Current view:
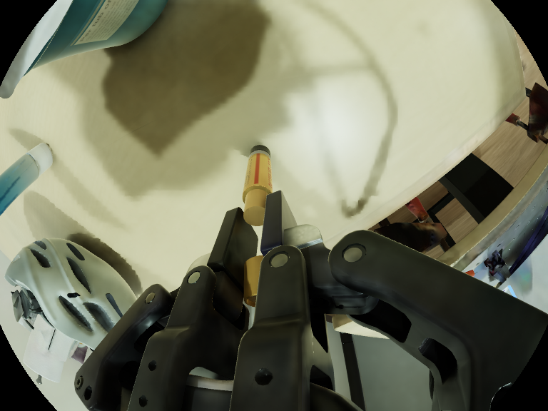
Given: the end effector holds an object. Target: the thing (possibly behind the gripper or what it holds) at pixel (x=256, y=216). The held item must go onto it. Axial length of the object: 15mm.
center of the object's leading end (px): (263, 265)
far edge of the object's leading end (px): (263, 274)
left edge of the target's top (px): (243, 216)
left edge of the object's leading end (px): (244, 265)
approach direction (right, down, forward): [-0.04, -0.62, 0.78]
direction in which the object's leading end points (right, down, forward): [-0.07, -0.68, 0.73]
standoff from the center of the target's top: 19.7 mm
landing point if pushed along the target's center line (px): (263, 229)
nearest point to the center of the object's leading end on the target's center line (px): (255, 252)
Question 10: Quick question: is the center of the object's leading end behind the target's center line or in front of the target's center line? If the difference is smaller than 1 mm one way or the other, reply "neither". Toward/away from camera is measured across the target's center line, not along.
behind
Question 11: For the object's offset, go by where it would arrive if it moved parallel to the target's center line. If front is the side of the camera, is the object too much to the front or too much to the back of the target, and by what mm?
Too much to the back, 7.9 mm.
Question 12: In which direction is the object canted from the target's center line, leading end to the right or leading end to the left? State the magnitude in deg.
2° left
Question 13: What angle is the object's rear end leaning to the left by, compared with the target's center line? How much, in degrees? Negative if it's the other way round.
-2
